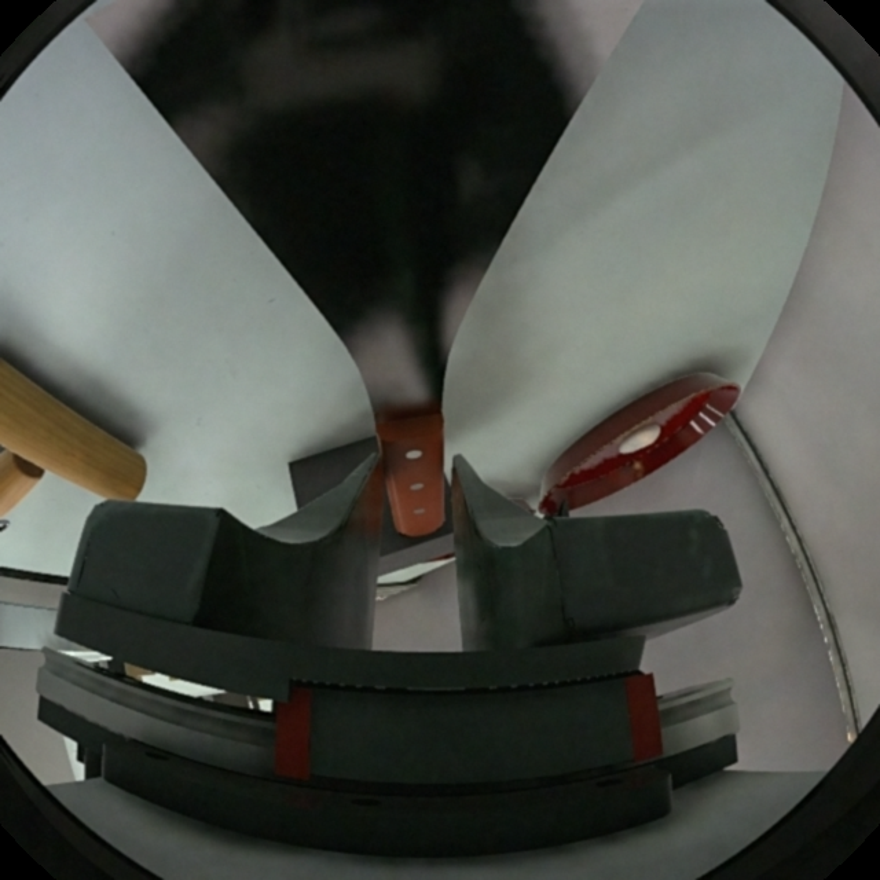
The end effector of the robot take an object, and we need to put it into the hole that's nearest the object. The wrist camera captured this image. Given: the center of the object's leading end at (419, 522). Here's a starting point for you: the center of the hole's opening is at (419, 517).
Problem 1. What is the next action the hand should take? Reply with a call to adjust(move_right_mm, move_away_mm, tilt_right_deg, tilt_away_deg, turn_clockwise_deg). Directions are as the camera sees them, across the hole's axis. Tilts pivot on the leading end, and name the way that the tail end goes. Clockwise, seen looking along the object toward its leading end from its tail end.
adjust(0.3, 3.6, 0, -1, -9)
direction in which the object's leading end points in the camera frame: [-0.02, 0.48, 0.88]
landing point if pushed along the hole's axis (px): (419, 523)
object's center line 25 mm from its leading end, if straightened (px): (417, 509)
